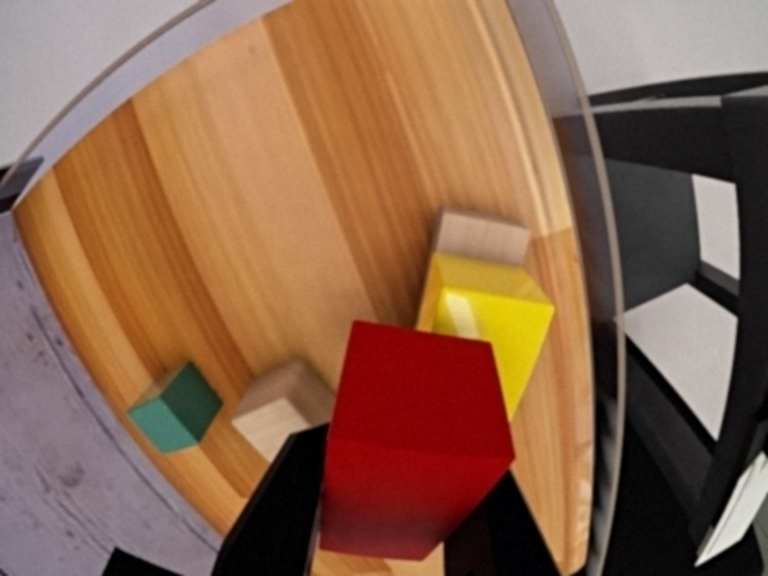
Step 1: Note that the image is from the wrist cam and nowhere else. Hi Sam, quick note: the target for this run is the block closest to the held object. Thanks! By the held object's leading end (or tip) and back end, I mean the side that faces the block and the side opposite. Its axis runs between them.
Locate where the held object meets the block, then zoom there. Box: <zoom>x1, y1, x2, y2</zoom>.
<zoom>200, 120, 620, 540</zoom>
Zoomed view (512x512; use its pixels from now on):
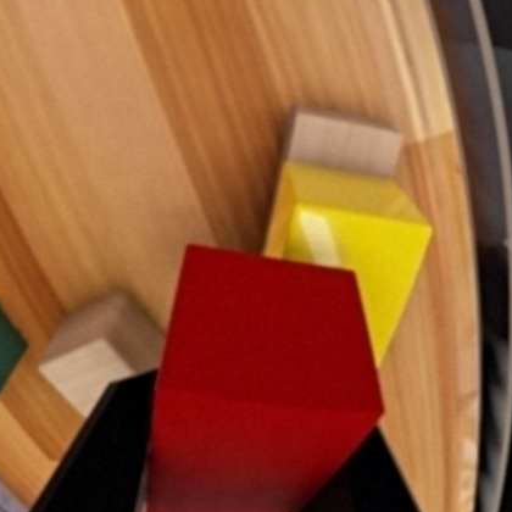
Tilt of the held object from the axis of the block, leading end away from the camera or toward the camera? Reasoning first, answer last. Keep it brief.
Leading end at (240, 364)
20 mm back along its center line: (235, 449)
If it were straight, that would be at (237, 438)
The difference has a component of 12.9 px away from the camera
At about 3.39 px/mm, that's 12.9 / 3.39 = 3.8 mm
Its back end leans asin(3.8 / 20) = 11° that way, so its leading end points toward the camera
Final answer: toward
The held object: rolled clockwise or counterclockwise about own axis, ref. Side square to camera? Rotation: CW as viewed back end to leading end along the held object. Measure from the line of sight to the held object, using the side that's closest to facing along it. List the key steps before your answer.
Across its leading end, its midline runs from (169, 353) to (308, 373)
Square to the camera, that would run from (169, 360) to (311, 366)
So it's rolled about 9° clockwise
Final answer: clockwise
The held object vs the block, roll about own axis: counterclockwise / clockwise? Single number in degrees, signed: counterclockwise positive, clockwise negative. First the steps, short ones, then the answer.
Across its leading end, its midline runs from (169, 353) to (308, 373)
Matched to the block, that would run from (169, 354) to (309, 372)
So it's rolled about 1° clockwise
Final answer: -1
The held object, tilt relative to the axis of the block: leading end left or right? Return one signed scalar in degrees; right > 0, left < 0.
2
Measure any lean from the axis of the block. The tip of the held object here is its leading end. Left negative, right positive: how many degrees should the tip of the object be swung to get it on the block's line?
-2°
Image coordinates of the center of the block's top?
(328, 341)
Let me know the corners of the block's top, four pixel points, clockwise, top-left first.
(293, 202), (436, 227), (349, 433), (238, 423)
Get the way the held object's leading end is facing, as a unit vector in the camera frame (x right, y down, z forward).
[0.07, -0.54, 0.84]
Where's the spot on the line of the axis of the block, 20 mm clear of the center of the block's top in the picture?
(342, 405)
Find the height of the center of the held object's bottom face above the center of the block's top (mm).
7.9
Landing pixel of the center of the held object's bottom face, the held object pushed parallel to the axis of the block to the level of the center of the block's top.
(241, 341)
